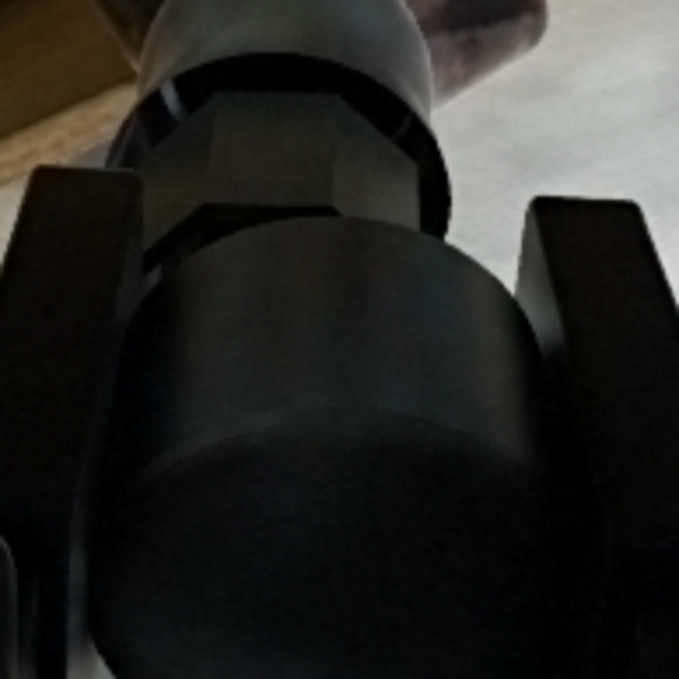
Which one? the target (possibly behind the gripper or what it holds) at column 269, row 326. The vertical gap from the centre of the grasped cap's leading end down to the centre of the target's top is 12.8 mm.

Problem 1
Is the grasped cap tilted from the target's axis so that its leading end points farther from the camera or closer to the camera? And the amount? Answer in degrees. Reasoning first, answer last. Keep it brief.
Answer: Leading end at [330, 396]
10 mm back along its center line: [330, 508]
If it were straight, that would be at [326, 513]
The difference has a component of 4.7 px closer to the camera
At about 12.48 px/mm, that's 4.7 / 12.48 = 0.4 mm
Its rear end leans asin(0.4 / 10) = 2° that way, so its leading end points farther from the camera
Answer: Farther, 2°

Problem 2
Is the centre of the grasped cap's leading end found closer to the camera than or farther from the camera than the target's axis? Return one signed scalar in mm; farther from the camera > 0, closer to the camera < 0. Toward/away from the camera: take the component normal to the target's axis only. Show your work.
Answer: Leading end at [330, 396], target at [269, 326]
Gap along the axis ≈ 12.8 mm
Pushed straight on, it lands at [334, 270]
Its miss has a component of 59.7 px closer to the camera
Scale that way ≈ 11.46 px/mm
Offset = 59.7 / 11.46 = 5.2 mm
Answer: -5.2

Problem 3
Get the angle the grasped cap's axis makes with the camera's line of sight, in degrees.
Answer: 39°

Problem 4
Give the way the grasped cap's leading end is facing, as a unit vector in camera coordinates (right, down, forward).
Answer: [0.02, -0.57, 0.82]
